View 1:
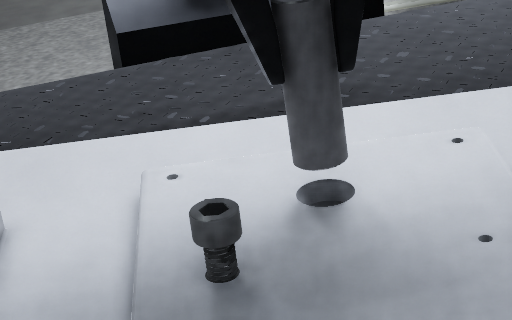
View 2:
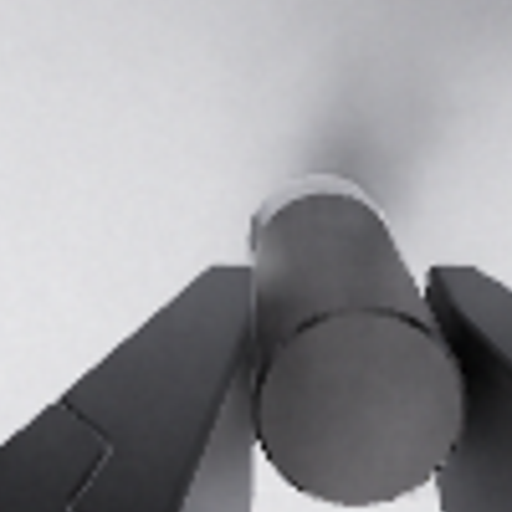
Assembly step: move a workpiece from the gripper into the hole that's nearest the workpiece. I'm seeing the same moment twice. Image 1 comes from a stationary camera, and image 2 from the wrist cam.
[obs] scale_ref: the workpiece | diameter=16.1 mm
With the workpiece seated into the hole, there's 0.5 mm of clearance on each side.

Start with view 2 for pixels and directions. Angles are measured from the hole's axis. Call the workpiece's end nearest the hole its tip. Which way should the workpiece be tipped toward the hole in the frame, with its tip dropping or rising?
dropping
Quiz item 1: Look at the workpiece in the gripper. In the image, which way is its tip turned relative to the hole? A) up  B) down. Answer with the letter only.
A
